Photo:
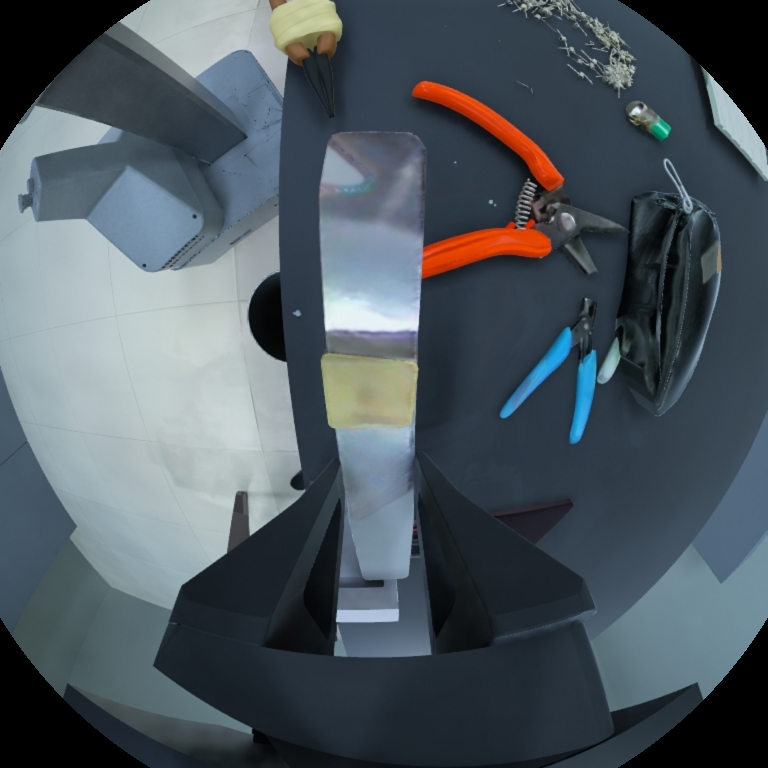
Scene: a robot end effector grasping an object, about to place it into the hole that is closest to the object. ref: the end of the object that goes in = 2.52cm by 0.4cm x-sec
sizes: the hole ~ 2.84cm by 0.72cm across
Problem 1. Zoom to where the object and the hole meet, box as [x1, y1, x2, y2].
[290, 440, 480, 630]
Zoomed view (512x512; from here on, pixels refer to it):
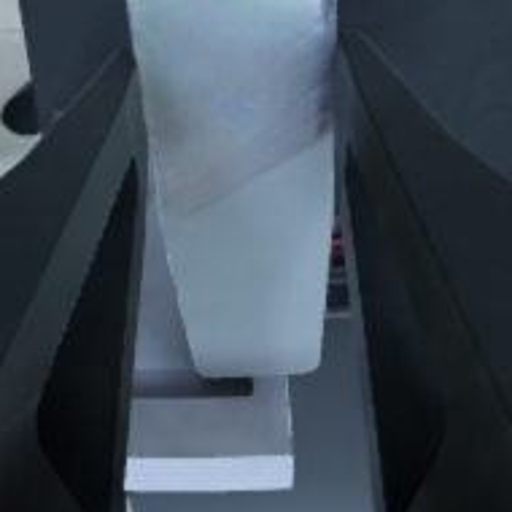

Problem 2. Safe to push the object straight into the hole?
Not yet. Tilt the object's back end 3° away from the camera, pivoting on its leading end. Move the object 14.8 mm left. Then guide it straight in.

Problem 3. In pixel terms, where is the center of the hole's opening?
(183, 383)

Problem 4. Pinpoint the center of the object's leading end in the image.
(255, 369)

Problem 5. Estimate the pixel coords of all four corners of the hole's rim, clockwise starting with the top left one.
(116, 368), (252, 367), (253, 396), (114, 397)

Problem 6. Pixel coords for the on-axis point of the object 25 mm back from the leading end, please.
(252, 311)

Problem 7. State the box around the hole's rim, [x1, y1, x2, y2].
[114, 367, 253, 397]

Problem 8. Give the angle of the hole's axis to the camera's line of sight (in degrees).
29

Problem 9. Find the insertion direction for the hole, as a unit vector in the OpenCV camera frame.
[0.02, 0.91, 0.42]

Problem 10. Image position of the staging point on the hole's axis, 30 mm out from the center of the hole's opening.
(171, 306)

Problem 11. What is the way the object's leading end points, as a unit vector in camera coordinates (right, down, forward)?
[0.02, 0.89, 0.46]

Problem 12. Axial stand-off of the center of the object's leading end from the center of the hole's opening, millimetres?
2.1 mm
